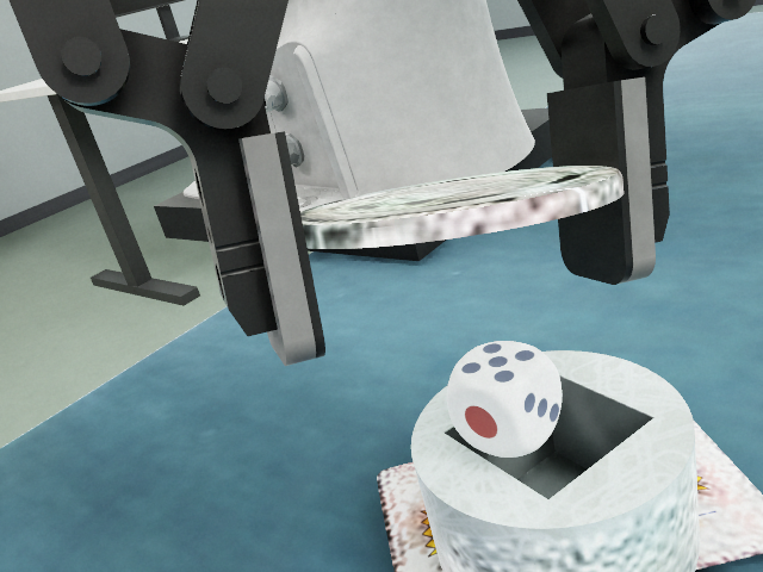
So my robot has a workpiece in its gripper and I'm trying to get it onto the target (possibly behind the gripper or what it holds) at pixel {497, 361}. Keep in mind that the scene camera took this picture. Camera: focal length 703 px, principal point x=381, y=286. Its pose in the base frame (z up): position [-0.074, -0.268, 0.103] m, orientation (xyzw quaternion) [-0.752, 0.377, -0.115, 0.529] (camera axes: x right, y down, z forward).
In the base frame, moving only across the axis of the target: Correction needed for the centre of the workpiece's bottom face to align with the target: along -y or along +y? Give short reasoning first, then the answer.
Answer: Move right ≈ 3.3 mm, along [0.68, -0.73, 0.00]
Move to the far side ≈ -1.3 mm, along [0.73, 0.68, 0.00]
y: 3.3 × -0.73 + -1.3 × 0.68 = -3.3 mm
=> -y

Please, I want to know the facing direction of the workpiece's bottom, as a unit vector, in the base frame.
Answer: [-0.21, -0.11, -0.97]

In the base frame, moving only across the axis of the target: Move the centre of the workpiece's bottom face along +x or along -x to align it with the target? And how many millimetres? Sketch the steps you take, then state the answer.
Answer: Move right ≈ 3.3 mm, along [0.68, -0.73, 0.00]
Move to the far side ≈ -1.3 mm, along [0.73, 0.68, 0.00]
x: 3.3 × 0.68 + -1.3 × 0.73 = 1.3 mm
=> +x, 1.3 mm

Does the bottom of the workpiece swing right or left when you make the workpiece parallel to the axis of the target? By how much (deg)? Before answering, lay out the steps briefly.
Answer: Bottom at x=451, y=213
10 mm back along its center line: x=443, y=157
If it were straight, that would be at x=440, y=160
The difference has a component of 3.2 px right
At about 5.67 px/mm, that's 3.2 / 5.67 = 0.6 mm
Its top leans asin(0.6 / 10) = 3° that way, so its bottom points left
=> right, 3°

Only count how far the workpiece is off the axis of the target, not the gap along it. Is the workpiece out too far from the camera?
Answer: Yes

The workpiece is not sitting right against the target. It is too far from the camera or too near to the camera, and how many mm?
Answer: Too far from the camera, by 1.3 mm.

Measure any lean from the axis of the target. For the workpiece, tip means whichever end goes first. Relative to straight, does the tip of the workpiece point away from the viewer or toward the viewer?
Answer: toward

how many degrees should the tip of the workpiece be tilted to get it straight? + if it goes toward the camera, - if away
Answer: -13°
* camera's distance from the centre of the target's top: 14.2 cm
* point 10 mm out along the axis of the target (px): x=489, y=317
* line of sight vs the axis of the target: 58°
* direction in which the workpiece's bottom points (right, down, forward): [0.16, 0.97, 0.21]
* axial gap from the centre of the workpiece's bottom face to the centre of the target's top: 32.1 mm
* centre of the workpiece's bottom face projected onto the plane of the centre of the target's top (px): x=480, y=360
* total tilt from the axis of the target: 14°
